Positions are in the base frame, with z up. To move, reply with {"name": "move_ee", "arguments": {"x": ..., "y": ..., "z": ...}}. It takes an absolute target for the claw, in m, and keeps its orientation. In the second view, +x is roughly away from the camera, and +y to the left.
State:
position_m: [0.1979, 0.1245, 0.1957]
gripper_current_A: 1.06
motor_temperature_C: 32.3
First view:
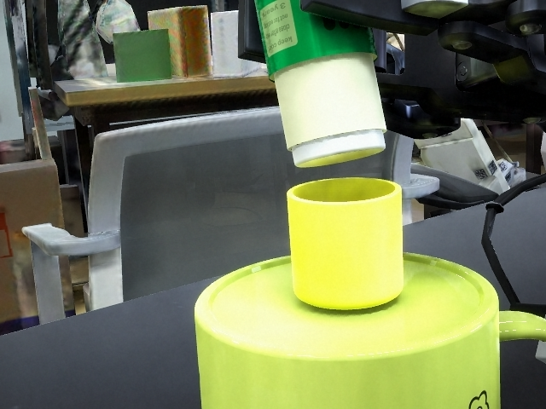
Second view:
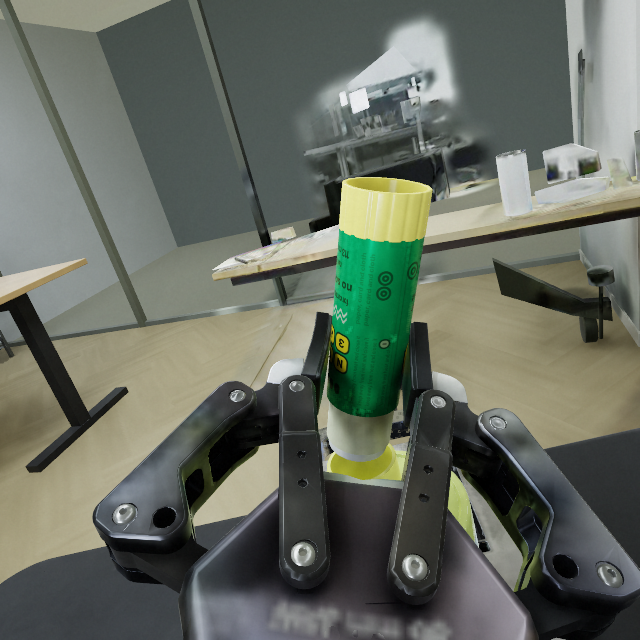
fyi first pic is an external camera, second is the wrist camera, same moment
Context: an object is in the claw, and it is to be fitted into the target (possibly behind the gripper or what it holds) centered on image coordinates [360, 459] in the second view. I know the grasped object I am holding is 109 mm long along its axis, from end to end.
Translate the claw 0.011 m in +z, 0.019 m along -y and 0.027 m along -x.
{"name": "move_ee", "arguments": {"x": 0.1709, "y": 0.1055, "z": 0.2067}}
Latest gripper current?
1.06 A
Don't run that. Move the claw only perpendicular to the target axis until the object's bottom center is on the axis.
{"name": "move_ee", "arguments": {"x": 0.1974, "y": 0.1249, "z": 0.1957}}
